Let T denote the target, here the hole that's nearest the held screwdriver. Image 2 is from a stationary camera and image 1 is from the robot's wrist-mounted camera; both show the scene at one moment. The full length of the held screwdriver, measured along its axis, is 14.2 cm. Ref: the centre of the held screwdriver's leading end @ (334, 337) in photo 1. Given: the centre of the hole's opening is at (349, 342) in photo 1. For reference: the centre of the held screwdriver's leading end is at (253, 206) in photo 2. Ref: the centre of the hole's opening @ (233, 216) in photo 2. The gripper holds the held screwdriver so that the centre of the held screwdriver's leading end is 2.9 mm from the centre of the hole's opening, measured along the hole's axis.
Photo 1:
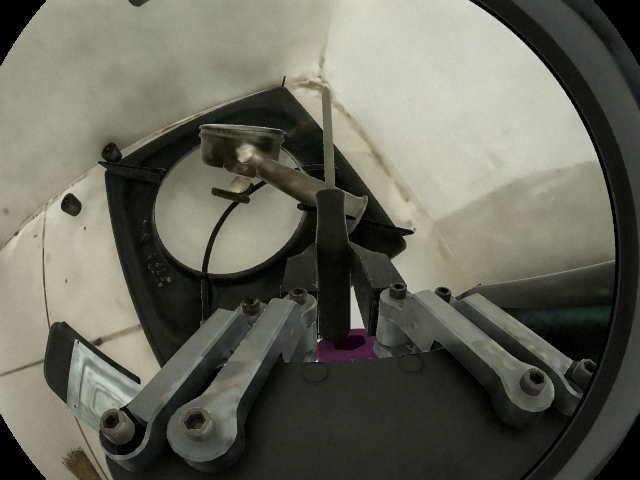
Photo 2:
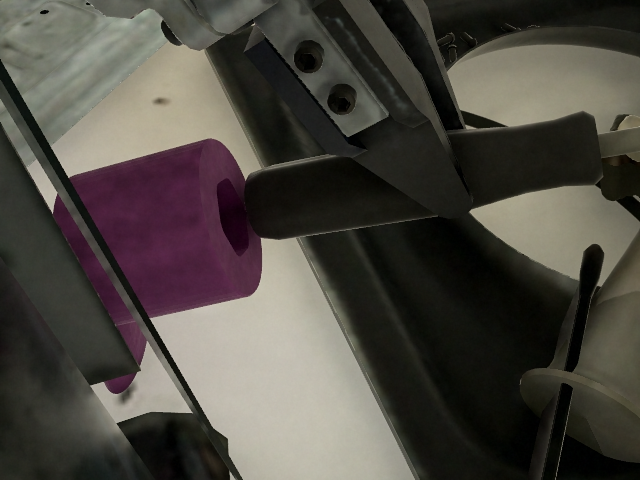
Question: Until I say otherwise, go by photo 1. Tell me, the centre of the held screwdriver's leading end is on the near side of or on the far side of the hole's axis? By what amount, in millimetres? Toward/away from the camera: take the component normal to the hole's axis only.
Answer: far side, 4 mm
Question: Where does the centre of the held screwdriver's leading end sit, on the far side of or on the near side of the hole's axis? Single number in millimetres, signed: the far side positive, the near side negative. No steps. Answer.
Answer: +4
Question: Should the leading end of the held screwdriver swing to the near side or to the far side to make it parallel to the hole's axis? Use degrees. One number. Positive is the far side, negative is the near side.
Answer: -1
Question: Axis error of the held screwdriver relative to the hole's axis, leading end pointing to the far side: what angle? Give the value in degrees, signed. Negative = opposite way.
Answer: +1
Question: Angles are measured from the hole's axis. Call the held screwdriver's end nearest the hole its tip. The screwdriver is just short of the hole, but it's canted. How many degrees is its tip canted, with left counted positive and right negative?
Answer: +8°
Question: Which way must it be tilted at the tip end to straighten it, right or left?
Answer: right
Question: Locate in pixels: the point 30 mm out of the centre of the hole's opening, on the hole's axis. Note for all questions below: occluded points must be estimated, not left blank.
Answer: (341, 291)
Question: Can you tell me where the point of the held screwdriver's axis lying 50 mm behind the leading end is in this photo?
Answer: (332, 248)
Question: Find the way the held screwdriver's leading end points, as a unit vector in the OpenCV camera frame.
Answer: [0.03, 1.00, 0.06]
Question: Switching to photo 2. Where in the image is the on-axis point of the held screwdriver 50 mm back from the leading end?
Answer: (456, 171)
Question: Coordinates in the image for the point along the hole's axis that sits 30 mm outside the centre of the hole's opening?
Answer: (356, 186)
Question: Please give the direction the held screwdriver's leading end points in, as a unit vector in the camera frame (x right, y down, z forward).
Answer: [-0.93, 0.14, 0.33]
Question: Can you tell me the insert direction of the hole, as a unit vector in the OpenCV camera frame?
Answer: [-0.95, 0.22, 0.22]
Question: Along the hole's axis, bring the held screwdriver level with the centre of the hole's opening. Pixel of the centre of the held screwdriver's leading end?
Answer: (242, 208)
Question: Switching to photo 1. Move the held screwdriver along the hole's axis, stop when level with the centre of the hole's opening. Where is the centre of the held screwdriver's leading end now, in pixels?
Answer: (335, 342)
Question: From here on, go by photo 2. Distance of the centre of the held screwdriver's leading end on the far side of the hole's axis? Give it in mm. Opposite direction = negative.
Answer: +9
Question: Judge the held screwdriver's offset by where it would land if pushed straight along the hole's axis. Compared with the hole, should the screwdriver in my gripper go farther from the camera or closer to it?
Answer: It should go closer to the camera.
